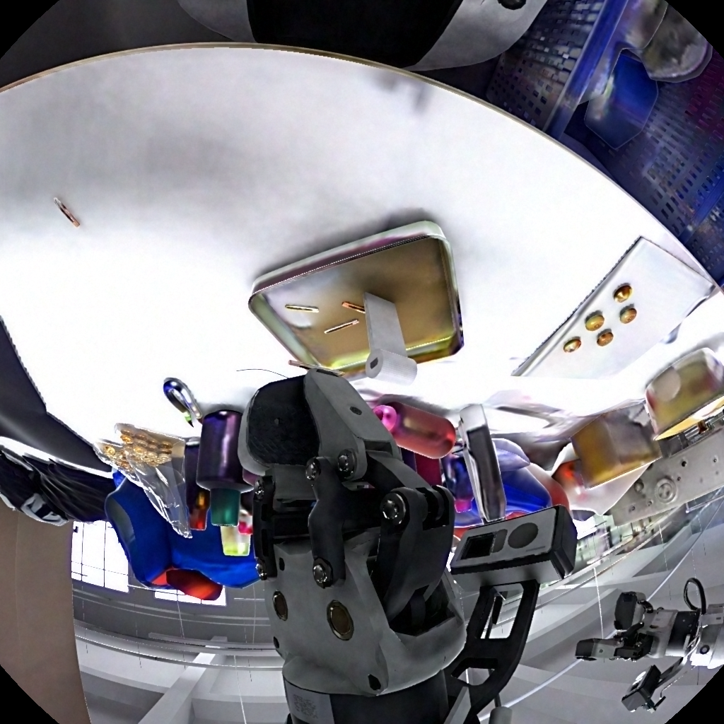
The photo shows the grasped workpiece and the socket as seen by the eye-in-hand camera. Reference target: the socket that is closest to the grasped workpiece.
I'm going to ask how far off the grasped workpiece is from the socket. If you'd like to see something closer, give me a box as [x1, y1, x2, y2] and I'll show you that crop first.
[260, 330, 400, 470]
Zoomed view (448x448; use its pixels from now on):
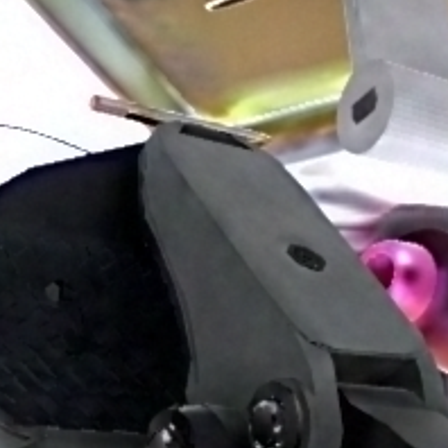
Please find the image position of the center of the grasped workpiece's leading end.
(268, 143)
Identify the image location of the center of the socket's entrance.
(364, 106)
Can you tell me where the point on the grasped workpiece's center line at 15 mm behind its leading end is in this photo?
(181, 123)
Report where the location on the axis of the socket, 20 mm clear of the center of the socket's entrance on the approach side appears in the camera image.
(256, 76)
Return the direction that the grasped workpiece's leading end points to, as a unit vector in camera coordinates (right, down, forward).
[0.77, 0.21, 0.61]
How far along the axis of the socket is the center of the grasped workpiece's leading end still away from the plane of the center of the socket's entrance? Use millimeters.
19 mm
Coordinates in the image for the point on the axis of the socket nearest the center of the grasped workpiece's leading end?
(265, 78)
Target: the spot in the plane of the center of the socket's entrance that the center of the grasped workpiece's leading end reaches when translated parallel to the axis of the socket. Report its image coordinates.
(370, 168)
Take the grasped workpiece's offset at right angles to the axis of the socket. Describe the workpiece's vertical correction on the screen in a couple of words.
Move it up
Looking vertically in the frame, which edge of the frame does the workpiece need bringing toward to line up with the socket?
The top edge
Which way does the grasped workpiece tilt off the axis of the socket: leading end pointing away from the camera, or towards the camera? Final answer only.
away
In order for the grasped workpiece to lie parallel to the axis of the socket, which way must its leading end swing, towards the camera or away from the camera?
towards
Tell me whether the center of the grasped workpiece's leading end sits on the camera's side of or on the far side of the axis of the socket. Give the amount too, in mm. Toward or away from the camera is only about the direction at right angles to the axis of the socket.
6 mm to the camera's side
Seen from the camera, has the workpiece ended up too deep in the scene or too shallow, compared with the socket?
Too shallow
